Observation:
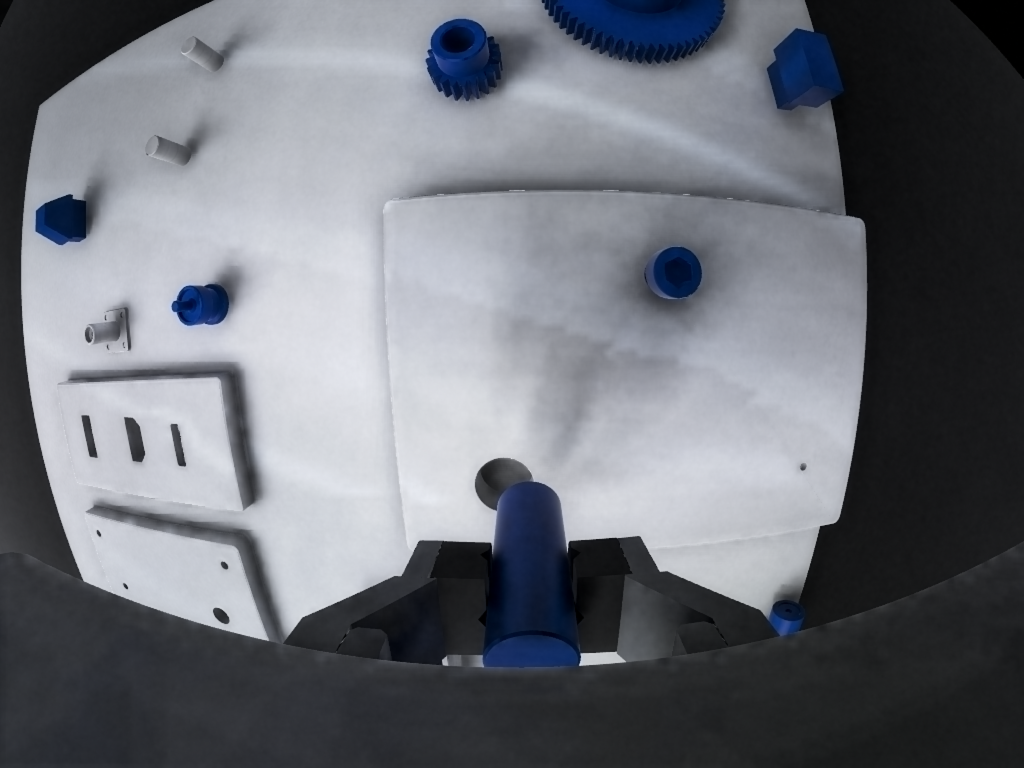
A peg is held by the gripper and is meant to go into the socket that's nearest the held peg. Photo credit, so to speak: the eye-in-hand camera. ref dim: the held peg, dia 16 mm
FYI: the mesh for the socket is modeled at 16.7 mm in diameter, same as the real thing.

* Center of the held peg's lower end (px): (529, 507)
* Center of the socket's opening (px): (504, 485)
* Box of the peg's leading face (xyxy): [497, 480, 560, 533]
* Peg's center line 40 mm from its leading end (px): (531, 625)
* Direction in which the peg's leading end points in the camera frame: [0.02, -0.29, 0.96]
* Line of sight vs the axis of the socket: 24 degrees
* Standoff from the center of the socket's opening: 16 mm
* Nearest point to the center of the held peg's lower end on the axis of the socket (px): (501, 510)
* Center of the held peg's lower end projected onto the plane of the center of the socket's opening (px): (529, 483)
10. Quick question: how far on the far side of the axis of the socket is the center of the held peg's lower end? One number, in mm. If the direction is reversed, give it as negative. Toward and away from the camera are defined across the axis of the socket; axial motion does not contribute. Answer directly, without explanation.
-1
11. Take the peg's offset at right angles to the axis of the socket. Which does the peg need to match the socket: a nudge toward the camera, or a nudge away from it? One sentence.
It needs a nudge away from the camera.
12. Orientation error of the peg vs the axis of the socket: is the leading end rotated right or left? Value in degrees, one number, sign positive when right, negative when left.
-1
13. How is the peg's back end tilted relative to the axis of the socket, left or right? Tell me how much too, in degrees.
Right, 1 degree
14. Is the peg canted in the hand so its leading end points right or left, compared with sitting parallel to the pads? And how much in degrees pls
0 degrees
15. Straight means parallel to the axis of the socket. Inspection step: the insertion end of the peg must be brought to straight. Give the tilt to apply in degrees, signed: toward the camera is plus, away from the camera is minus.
-6°
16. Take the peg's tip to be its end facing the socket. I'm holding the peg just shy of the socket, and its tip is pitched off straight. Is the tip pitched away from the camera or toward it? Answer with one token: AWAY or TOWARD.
TOWARD
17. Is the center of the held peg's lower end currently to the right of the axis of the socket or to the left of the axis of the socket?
Right
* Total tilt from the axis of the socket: 6 degrees
